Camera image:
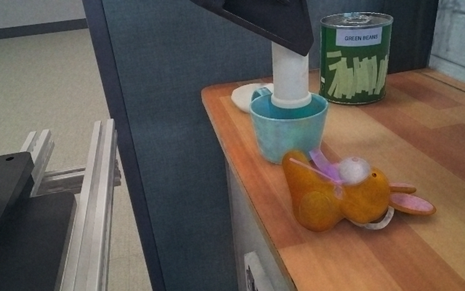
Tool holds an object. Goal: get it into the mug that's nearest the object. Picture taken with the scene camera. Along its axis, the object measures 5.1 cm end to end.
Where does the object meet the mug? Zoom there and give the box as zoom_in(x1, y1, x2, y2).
zoom_in(210, 0, 360, 150)
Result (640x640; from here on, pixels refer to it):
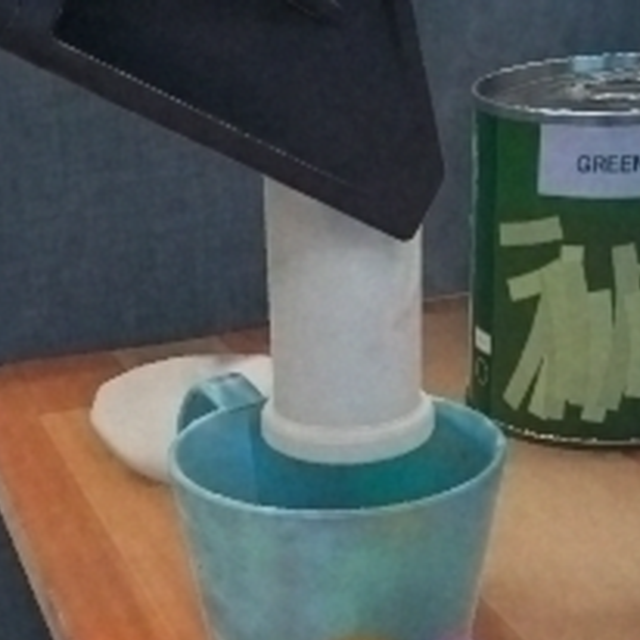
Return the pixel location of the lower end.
(347, 431)
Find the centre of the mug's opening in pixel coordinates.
(334, 444)
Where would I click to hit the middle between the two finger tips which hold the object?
(379, 180)
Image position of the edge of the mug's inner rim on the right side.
(496, 439)
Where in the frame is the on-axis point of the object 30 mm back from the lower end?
(343, 264)
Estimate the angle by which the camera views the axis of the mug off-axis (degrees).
68°
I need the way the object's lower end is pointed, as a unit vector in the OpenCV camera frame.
[0.09, 0.87, 0.48]
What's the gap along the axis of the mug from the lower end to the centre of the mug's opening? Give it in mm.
2.0 mm
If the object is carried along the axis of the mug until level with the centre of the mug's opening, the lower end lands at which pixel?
(347, 442)
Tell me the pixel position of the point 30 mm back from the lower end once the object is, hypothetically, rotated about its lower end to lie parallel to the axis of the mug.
(344, 263)
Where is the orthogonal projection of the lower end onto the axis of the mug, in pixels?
(334, 434)
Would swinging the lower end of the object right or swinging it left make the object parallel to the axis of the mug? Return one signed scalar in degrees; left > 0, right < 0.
0
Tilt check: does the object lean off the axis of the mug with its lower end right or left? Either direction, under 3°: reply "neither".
neither
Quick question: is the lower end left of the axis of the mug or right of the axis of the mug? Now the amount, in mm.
Right, 2.2 mm
